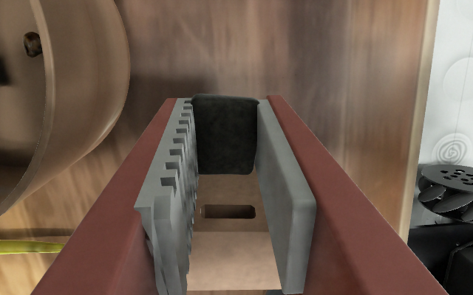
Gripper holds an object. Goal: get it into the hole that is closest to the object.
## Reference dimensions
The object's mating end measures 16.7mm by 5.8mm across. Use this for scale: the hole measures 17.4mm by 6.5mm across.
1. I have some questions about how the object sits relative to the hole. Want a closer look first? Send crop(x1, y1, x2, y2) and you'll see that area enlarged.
crop(80, 60, 280, 260)
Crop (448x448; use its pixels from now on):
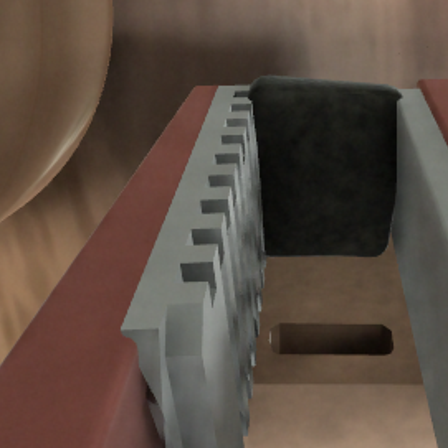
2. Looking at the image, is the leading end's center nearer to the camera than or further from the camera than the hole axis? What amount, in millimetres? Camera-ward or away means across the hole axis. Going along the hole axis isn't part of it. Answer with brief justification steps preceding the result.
Leading end at x=321, y=253, hole at x=331, y=338
Gap along the axis ≈ 17.2 mm
Pushed straight in, it lands at x=317, y=359
Its miss has a component of 21.3 px nearer to the camera
Scale that way ≈ 5.04 px/mm
Offset = 21.3 / 5.04 = 4.2 mm
=> Nearer, 4.2 mm
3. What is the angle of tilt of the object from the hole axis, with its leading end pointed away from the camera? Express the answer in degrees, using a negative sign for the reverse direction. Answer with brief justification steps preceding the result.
If it were straight, the object would be seen about 56° from end-on
It's seen about 57° from end-on
Its tail end leans 57 - 56 = 1° further from the camera, so its leading end points nearer to the camera
=> -1
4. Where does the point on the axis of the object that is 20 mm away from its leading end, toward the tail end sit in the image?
x=330, y=95
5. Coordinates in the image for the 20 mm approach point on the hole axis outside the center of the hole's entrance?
x=337, y=216
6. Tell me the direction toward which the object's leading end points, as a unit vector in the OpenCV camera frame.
[-0.07, 0.89, 0.46]
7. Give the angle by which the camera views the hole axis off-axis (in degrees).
48 degrees
